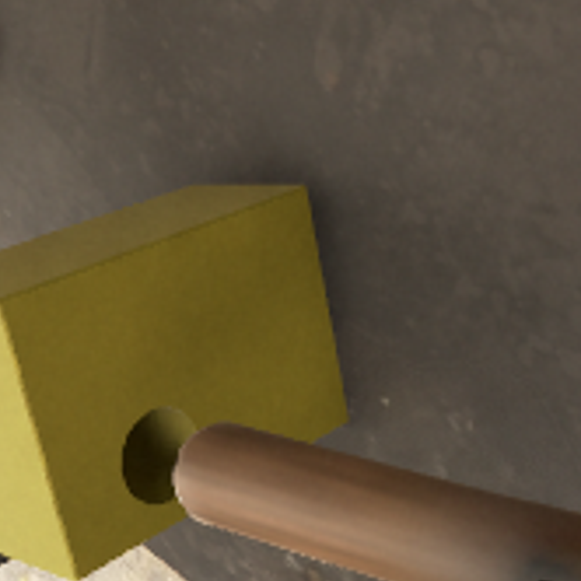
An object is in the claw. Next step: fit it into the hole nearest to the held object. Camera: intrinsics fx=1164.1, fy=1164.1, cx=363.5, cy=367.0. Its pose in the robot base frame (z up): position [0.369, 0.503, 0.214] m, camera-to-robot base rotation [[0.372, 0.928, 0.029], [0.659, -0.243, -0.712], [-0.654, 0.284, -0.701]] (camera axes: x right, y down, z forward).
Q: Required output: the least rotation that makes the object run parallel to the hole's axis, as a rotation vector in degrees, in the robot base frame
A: [3, -1, 4]
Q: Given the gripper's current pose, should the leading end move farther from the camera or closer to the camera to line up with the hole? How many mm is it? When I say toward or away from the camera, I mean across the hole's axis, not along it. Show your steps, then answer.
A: Leading end at (201, 467), hole at (161, 456)
Gap along the axis ≈ 20.0 mm
Pushed straight in, it lands at (143, 453)
Its miss has a component of 18.7 px closer to the camera
Scale that way ≈ 3.42 px/mm
Offset = 18.7 / 3.42 = 5.5 mm
Answer: Farther, 5.5 mm
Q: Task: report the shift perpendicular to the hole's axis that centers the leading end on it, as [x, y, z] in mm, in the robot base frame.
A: [2.3, -0.9, -4.9]
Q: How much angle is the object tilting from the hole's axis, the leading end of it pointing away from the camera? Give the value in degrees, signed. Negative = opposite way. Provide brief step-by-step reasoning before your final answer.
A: If it were straight, the object would be seen about 42° from end-on
It's seen about 47° from end-on
Its rear end leans 47 - 42 = 5° farther from the camera, so its leading end points closer to the camera
Answer: -5
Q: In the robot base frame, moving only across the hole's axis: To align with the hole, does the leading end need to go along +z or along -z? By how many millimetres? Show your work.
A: Move down in the image ≈ -0.4 mm, along [0.80, -0.31, 0.51]
Move farther from the camera ≈ 5.5 mm, along [0.47, -0.18, -0.86]
z: -0.4 × 0.51 + 5.5 × -0.86 = -4.9 mm
Answer: -z, 4.9 mm
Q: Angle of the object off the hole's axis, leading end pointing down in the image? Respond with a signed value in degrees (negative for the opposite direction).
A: -2
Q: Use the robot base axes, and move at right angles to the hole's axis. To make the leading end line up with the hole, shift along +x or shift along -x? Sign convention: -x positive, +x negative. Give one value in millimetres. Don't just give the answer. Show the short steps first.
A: Move down in the image ≈ -0.4 mm, along [0.80, -0.31, 0.51]
Move farther from the camera ≈ 5.5 mm, along [0.47, -0.18, -0.86]
x: -0.4 × 0.8 + 5.5 × 0.47 = 2.3 mm
Answer: -2.3
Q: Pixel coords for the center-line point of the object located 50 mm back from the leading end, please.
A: (387, 522)
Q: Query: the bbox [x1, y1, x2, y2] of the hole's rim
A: [121, 407, 199, 505]
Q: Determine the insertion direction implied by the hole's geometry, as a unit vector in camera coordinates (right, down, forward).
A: [-0.75, -0.10, 0.66]
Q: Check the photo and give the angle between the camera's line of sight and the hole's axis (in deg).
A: 40°
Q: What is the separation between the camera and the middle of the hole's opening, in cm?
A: 27.2 cm
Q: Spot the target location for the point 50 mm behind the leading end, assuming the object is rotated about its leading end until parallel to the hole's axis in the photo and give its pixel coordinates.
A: (377, 510)
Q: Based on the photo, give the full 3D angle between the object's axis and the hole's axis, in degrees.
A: 5°
